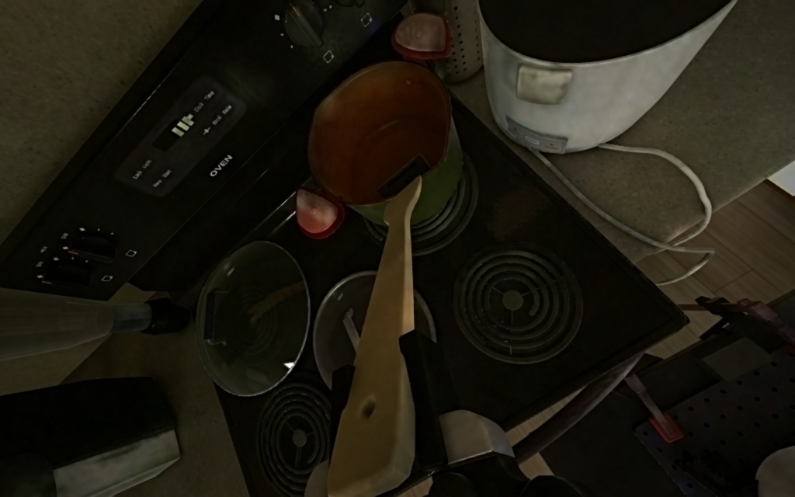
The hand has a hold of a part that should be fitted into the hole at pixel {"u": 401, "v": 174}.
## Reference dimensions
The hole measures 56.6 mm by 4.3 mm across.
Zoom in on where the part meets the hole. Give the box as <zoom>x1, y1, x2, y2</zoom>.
<zoom>340, 120, 470, 250</zoom>
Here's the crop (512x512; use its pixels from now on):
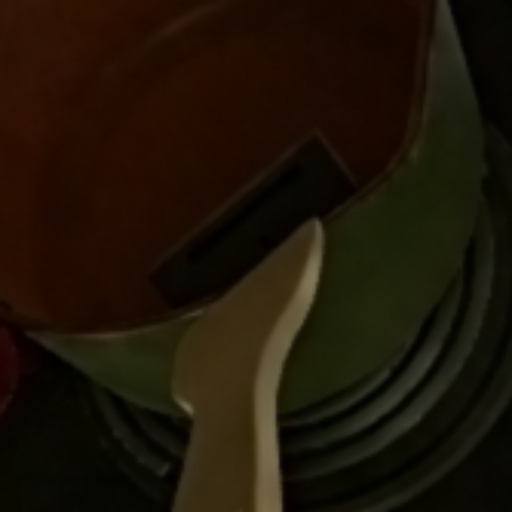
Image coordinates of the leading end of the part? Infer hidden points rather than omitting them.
(250, 275)
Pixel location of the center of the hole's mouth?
(243, 215)
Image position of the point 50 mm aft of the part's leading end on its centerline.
(244, 319)
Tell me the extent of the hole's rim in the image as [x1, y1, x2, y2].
[184, 162, 304, 265]
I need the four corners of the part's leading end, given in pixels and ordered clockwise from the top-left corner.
(193, 321), (305, 221), (310, 226), (198, 326)
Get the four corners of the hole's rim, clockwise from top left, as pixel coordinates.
(184, 256), (297, 162), (304, 172), (191, 265)
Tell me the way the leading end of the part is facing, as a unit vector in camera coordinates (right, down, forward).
[0.05, -0.44, 0.90]
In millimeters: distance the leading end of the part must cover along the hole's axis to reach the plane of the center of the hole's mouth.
Unclear when looking along the axis: about 63 to 107 mm. A side view would help.
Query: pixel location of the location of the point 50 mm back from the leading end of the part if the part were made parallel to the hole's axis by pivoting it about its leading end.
(241, 316)
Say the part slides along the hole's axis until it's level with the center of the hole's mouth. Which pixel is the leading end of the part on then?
(262, 225)
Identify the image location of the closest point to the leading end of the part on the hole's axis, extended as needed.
(226, 263)
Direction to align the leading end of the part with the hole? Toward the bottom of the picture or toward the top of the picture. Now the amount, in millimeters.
Up, 3.7 mm
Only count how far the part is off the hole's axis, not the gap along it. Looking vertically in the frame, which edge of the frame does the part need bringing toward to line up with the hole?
The top edge
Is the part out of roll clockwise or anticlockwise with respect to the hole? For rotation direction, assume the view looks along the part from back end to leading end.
Anticlockwise
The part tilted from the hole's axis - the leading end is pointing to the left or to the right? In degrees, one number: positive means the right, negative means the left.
-1.1
